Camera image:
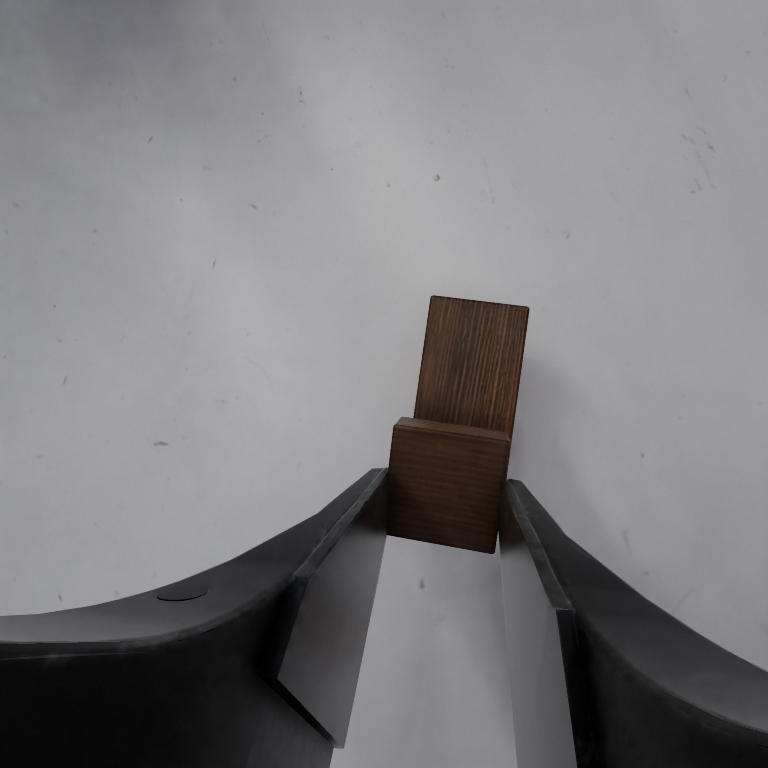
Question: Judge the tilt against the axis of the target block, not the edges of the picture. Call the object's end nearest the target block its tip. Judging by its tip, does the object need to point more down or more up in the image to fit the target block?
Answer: down

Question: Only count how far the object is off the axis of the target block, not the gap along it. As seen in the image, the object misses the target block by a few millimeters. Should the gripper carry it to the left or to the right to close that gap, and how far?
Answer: To the right, 6.3 mm

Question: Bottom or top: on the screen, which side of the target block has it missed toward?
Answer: bottom

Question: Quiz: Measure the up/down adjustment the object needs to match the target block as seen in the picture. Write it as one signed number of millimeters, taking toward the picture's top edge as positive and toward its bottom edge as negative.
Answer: +21.6 mm

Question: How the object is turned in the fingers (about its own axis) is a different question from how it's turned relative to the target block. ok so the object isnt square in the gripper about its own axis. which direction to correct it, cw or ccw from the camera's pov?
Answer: ccw

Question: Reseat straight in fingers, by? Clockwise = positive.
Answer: -6°

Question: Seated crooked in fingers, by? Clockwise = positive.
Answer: +6°

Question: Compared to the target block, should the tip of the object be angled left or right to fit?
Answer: Left.
